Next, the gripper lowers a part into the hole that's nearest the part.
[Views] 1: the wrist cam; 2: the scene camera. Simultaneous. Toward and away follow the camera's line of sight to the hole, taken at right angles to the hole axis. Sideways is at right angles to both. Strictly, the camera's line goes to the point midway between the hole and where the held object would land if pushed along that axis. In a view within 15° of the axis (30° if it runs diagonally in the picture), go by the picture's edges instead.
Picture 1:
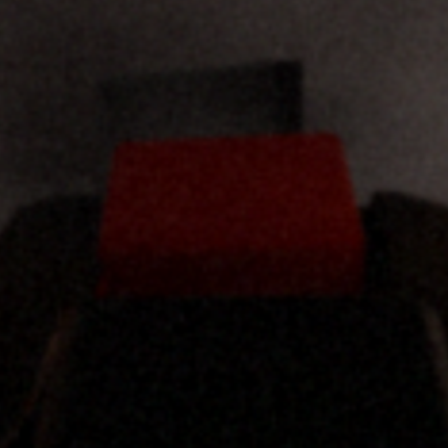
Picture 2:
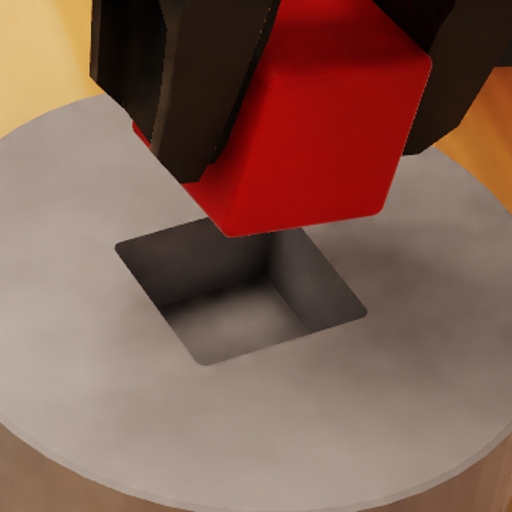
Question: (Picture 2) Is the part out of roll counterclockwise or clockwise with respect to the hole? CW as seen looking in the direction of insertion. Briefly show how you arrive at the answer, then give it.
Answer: Across its leading end, its midline runs from (174, 186) to (331, 163)
Matched to the hole, that would run from (172, 184) to (333, 165)
So it's rolled about 2° counterclockwise
Answer: counterclockwise

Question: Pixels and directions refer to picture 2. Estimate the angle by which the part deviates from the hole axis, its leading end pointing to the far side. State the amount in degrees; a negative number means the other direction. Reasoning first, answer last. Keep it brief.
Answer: Leading end at (254, 174)
20 mm back along its center line: (288, 65)
If it were straight, that would be at (270, 72)
The difference has a component of 12.0 px to the far side
At about 4.19 px/mm, that's 12.0 / 4.19 = 2.9 mm
Its rear end leans asin(2.9 / 20) = 8° that way, so its leading end points to the near side
Answer: -8

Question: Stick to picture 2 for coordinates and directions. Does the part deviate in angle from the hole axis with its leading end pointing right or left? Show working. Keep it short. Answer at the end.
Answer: Leading end at (254, 174)
20 mm back along its center line: (288, 65)
If it were straight, that would be at (270, 72)
The difference has a component of 16.9 px right
At about 6.76 px/mm, that's 16.9 / 6.76 = 2.5 mm
Its rear end leans asin(2.5 / 20) = 7° that way, so its leading end points left
Answer: left

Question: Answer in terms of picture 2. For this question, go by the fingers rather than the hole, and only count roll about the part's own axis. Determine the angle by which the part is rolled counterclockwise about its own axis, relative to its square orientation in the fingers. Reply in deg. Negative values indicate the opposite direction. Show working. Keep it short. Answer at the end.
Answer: Across its leading end, its midline runs from (174, 186) to (331, 163)
Square in the fingers, that would run from (172, 183) to (333, 166)
So it's rolled about 3° counterclockwise
Answer: 3
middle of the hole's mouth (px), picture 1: (202, 163)
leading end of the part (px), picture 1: (231, 230)
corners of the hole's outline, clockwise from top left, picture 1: (93, 78), (302, 59), (302, 241), (105, 262)
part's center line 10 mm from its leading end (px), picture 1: (232, 269)
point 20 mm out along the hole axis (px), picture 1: (227, 222)
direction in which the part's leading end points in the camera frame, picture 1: [0.09, -0.40, 0.91]
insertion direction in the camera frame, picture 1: [-0.09, -0.35, 0.93]
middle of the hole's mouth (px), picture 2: (240, 279)
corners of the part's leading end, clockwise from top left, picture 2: (126, 131), (281, 111), (383, 218), (224, 243)
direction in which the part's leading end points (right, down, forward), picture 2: [-0.22, 0.78, 0.59]
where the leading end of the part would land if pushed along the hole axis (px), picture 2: (238, 278)
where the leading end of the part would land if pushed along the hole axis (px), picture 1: (203, 165)
